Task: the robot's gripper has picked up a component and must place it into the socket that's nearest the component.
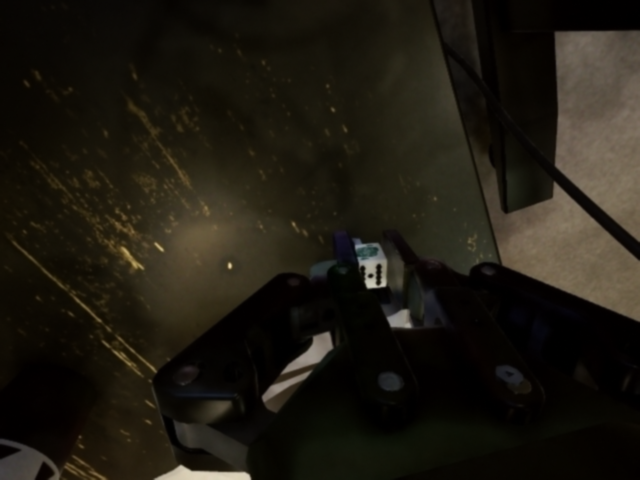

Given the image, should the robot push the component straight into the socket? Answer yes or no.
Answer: No. Roll the component 4 deg clockwise, as seen from its tail end. Then guide it straight in.
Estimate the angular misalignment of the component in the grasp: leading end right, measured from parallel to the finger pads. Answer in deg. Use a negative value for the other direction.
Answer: 2
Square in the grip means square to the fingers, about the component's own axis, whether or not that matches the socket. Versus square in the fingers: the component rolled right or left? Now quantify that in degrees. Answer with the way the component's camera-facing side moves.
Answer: right, 3 deg
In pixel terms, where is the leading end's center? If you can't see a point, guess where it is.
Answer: (366,279)
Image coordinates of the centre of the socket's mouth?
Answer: (366,291)
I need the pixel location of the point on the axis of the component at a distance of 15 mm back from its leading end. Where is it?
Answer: (367,253)
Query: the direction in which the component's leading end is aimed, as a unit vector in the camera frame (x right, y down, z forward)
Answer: [0.05, 0.86, 0.51]
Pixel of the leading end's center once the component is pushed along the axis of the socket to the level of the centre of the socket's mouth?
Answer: (366,291)
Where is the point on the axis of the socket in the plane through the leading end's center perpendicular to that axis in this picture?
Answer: (367,279)
